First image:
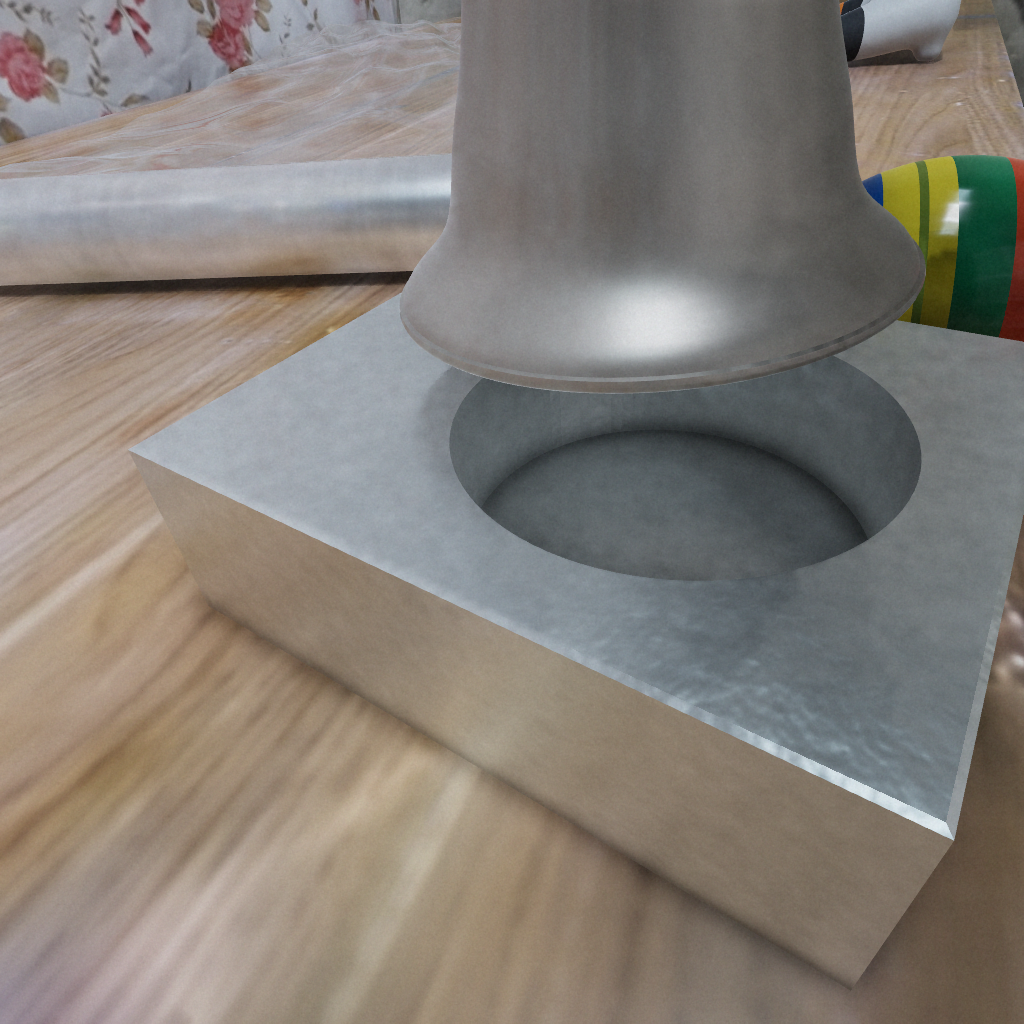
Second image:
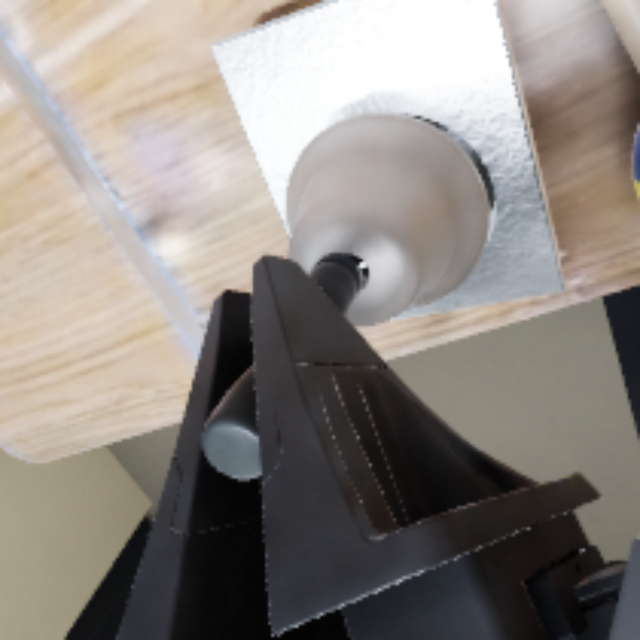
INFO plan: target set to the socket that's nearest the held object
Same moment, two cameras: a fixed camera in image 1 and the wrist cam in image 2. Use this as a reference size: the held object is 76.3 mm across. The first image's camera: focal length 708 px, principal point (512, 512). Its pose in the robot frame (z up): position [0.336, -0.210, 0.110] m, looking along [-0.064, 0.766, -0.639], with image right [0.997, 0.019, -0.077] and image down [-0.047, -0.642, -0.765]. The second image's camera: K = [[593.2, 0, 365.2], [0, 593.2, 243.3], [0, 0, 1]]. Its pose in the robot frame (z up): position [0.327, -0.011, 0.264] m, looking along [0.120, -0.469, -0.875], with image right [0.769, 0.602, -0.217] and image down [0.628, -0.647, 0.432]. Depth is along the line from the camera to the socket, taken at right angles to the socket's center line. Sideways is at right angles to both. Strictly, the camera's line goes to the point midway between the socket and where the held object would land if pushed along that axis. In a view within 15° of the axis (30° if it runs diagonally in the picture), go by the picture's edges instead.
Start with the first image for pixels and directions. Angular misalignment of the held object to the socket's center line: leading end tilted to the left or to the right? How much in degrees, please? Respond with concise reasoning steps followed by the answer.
Leading end at (644, 275)
30 mm back along its center line: (639, 47)
If it were straight, that would be at (654, 46)
The difference has a component of 15.2 px to the left
At about 7.91 px/mm, that's 15.2 / 7.91 = 1.9 mm
Its back end leans asin(1.9 / 30) = 4° that way, so its leading end points to the right
Answer: 4° right
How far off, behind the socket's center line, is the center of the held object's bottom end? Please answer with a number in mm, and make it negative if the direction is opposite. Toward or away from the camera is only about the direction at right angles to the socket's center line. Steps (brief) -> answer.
The first image: leading end at (644, 275), socket at (671, 420)
The second image: leading end at (384, 215), socket at (399, 207)
Let g be the gap along the axis, d the offset away from the first image's camera, and s the offset to the right in the first image
s ≈ -5.8 mm
In the first image it looks 22.0 mm out along the axis: 0.84 g + 0.54 d + 0.01 s = 22.0
In the second image it looks 5.0 mm out along the axis: 0.41 g - 0.81 d + 0.41 s = 5.0
Solving: g = 24.2 mm, d = 3.2 mm
Answer: 3.2
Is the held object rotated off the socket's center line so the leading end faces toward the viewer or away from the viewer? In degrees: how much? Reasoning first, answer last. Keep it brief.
If it were straight, the held object would be seen about 68° from end-on
It's seen about 69° from end-on
Its back end leans 69 - 68 = 1° away from the viewer, so its leading end points toward the viewer
Answer: 1° toward
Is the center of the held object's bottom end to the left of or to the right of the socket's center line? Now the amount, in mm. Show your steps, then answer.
Leading end at (644, 275), socket at (671, 420)
Gap along the axis ≈ 24.2 mm
Pushed straight in, it lands at (638, 409)
Its miss has a component of 33.6 px to the left
Scale that way ≈ 5.84 px/mm
Offset = 33.6 / 5.84 = 5.8 mm
Answer: 5.8 mm left
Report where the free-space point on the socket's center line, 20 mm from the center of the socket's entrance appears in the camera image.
(680, 310)
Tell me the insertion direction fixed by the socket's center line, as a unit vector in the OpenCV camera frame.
[0.08, 0.77, 0.64]
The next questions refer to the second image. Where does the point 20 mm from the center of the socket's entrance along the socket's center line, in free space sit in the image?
(390, 227)
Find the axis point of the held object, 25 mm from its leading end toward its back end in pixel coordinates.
(368, 240)
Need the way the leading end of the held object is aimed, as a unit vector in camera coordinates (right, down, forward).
[0.25, -0.37, 0.89]
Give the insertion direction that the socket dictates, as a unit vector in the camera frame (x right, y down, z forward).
[0.22, -0.43, 0.88]
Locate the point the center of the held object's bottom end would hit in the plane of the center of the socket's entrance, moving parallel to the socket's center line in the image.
(396, 192)
